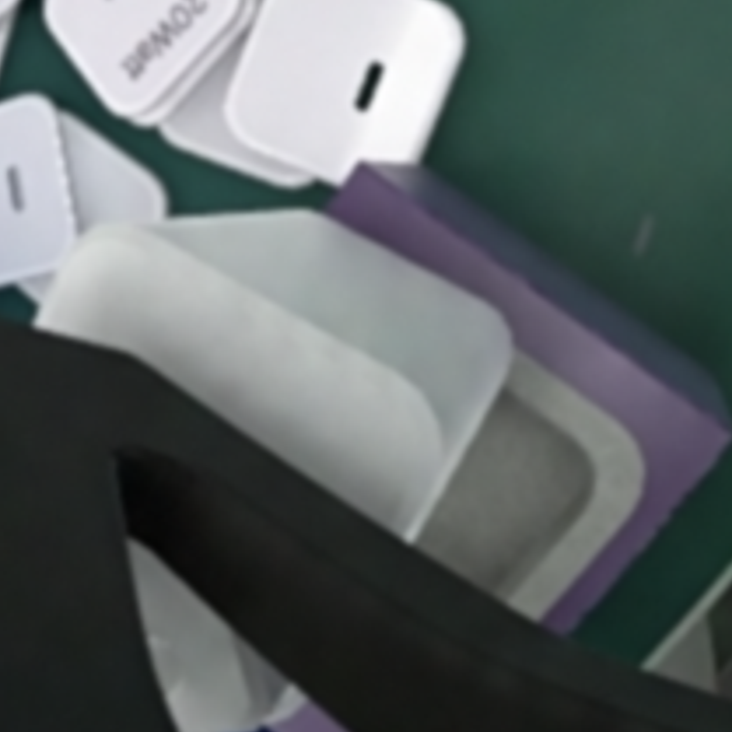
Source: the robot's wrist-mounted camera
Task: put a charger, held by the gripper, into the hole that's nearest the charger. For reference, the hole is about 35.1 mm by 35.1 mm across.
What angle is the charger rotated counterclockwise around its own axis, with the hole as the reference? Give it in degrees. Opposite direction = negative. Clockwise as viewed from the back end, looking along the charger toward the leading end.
8.4
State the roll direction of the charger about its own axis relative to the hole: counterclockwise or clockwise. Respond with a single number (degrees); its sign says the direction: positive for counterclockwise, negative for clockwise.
8.4
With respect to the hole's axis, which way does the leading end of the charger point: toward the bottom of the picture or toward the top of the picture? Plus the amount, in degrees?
0.2° down
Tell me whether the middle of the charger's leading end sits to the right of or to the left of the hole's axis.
left
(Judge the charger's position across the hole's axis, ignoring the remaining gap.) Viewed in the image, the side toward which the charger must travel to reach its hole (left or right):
Right
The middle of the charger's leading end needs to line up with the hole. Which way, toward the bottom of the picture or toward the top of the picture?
down
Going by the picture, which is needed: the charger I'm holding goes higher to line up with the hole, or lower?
lower
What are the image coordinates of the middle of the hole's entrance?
(409, 494)
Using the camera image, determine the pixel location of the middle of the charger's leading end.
(340, 382)
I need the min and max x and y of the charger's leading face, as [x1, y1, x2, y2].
[170, 191, 532, 564]
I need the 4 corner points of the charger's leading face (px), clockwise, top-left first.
(280, 191), (532, 325), (399, 564), (170, 426)
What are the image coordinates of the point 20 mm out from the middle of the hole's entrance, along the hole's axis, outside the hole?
(365, 554)
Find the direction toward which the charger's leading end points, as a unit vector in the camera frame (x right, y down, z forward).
[0.29, 0.02, 0.96]
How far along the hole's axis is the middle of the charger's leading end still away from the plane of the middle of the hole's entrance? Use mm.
2.0 mm
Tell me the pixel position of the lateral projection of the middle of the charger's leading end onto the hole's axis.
(406, 499)
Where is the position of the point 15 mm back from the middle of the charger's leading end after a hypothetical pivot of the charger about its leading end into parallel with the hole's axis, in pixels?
(298, 410)
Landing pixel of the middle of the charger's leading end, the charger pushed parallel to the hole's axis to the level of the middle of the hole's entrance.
(345, 378)
